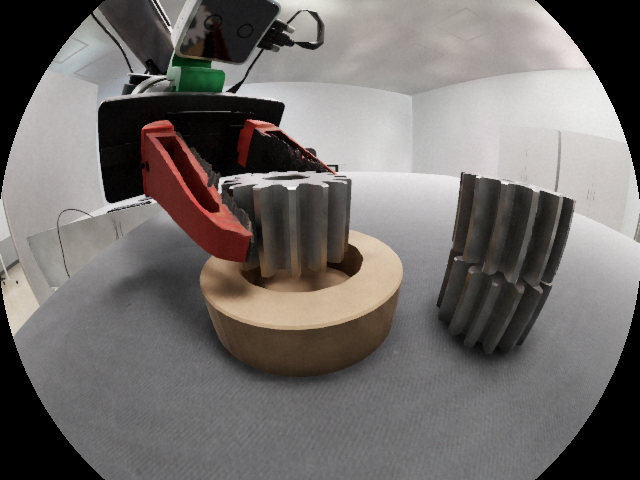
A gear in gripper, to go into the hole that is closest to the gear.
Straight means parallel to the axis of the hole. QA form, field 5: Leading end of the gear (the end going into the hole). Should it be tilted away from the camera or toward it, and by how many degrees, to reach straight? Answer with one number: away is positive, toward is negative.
-1.7°
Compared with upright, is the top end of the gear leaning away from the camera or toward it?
toward
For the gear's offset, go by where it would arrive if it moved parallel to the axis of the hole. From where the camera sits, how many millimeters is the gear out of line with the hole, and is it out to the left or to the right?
3.8 mm, to the left
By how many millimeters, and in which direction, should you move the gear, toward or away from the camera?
2.5 mm toward the camera
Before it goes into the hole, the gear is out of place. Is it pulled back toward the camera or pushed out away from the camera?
Pushed out
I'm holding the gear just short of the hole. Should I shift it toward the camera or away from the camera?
I should shift it toward the camera.
